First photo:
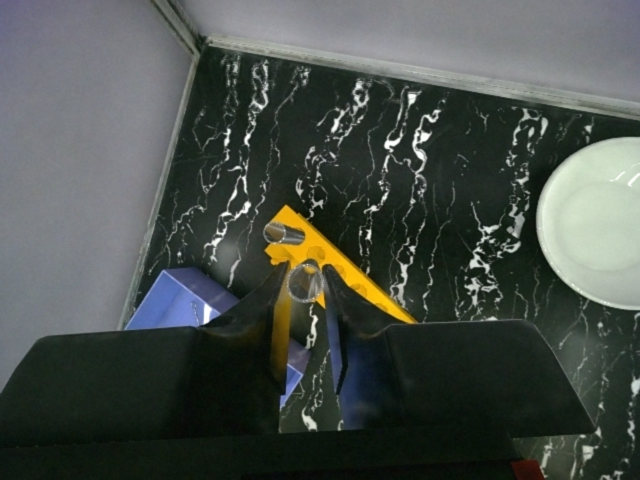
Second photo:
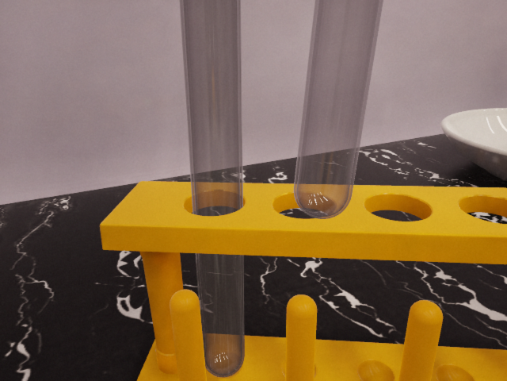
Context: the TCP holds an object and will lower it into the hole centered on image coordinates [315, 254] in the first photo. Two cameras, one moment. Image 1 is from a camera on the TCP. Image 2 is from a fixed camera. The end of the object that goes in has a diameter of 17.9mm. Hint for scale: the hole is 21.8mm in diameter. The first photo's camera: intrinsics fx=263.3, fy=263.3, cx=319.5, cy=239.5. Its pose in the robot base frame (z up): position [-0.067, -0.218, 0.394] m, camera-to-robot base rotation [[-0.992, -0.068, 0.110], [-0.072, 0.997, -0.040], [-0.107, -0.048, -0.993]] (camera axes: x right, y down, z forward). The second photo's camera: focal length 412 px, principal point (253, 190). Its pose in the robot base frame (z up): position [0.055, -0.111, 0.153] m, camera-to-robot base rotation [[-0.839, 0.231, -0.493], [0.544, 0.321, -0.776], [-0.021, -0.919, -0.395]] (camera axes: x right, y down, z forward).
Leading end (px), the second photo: (318, 216)
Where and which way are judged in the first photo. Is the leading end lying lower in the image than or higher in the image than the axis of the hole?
Lower
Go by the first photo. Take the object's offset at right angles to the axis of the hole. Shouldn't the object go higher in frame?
Yes
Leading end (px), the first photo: (310, 266)
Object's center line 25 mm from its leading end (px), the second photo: (329, 139)
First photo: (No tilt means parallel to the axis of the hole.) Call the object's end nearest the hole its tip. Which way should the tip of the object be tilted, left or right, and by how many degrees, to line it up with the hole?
Right, 7 degrees
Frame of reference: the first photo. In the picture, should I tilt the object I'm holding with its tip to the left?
No
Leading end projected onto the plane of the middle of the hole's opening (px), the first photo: (310, 265)
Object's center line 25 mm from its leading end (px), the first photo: (310, 267)
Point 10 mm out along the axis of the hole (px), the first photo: (314, 254)
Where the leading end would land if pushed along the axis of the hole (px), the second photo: (318, 222)
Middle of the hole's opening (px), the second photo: (303, 203)
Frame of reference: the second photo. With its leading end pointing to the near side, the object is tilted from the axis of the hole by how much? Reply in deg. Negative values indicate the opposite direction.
5
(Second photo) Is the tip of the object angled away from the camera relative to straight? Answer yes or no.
no
